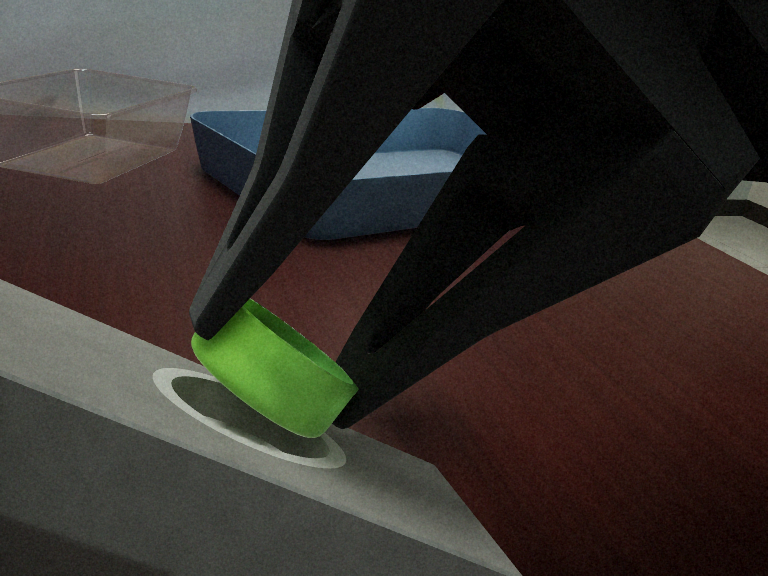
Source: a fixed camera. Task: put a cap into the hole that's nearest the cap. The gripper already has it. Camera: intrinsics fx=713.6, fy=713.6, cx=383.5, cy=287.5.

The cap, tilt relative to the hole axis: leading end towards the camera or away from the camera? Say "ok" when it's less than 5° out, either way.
ok
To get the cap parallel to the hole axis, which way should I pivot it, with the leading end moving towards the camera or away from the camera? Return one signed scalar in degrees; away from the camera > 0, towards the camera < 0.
1
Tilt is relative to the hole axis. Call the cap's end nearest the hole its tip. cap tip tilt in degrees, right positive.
-12
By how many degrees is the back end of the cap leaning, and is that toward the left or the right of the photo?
12°, toward the right.
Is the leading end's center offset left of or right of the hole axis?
Left
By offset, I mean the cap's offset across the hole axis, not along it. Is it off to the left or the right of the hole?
left
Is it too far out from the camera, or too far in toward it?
Too far out from the camera, 1.3 mm.
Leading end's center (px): x=254, y=390
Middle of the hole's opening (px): x=252, y=415
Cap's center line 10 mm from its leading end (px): x=286, y=349
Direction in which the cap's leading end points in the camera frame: [-0.61, 0.79, -0.03]
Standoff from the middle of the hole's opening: 4.0 mm
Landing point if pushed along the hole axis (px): x=244, y=410
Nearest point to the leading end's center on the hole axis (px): x=261, y=396
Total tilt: 12°
